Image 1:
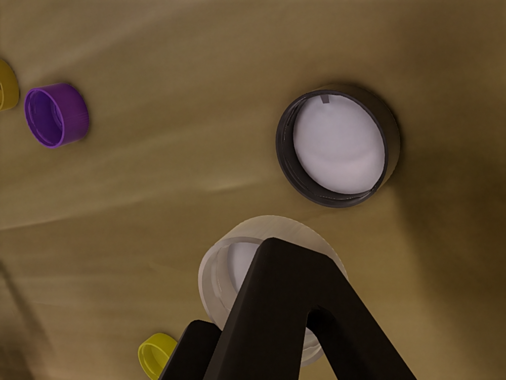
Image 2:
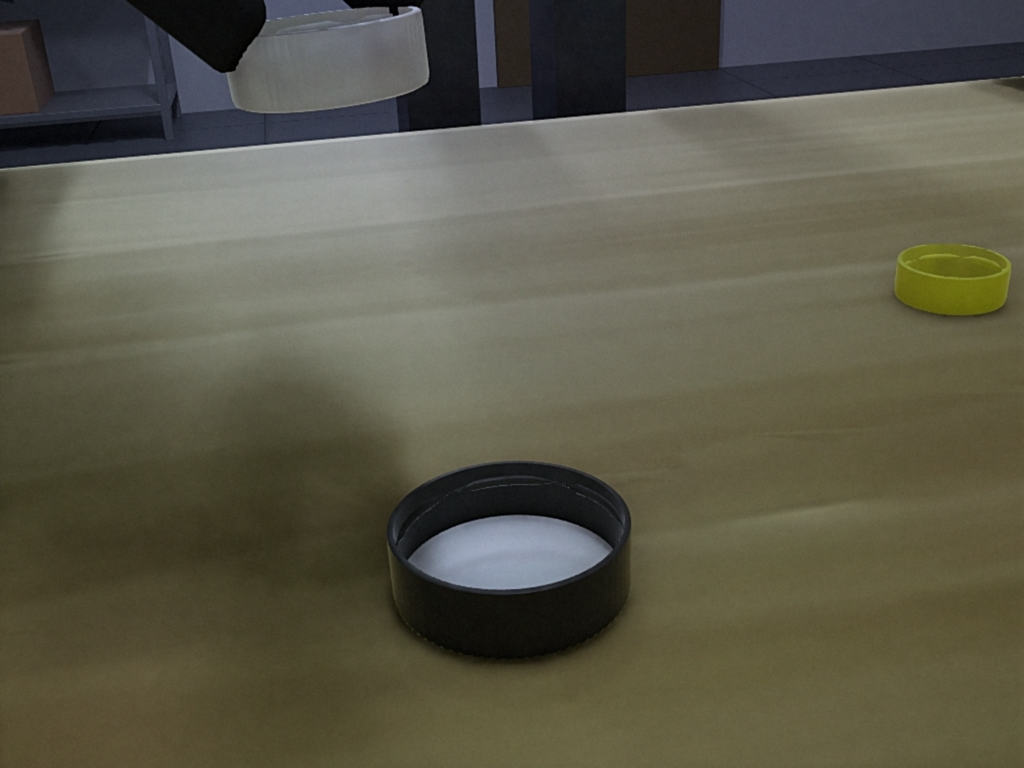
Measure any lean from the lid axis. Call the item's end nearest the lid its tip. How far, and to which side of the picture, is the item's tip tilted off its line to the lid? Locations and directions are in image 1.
4° to the left

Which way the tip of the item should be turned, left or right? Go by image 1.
It should be turned to the right.

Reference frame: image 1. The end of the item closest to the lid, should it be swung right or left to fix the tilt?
It should be swung right.

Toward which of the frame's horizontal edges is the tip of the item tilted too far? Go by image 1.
Toward the top edge

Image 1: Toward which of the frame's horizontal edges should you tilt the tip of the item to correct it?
Toward the bottom edge

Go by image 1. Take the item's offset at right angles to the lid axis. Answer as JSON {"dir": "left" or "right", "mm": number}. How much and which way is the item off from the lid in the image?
{"dir": "right", "mm": 24}

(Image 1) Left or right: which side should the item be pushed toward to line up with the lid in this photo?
left

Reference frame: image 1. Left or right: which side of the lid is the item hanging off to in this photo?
right

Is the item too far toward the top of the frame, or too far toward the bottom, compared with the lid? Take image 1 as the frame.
Too far toward the bottom

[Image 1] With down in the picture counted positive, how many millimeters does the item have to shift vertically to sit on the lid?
-2 mm

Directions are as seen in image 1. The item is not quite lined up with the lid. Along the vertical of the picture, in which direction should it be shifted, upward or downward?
Upward
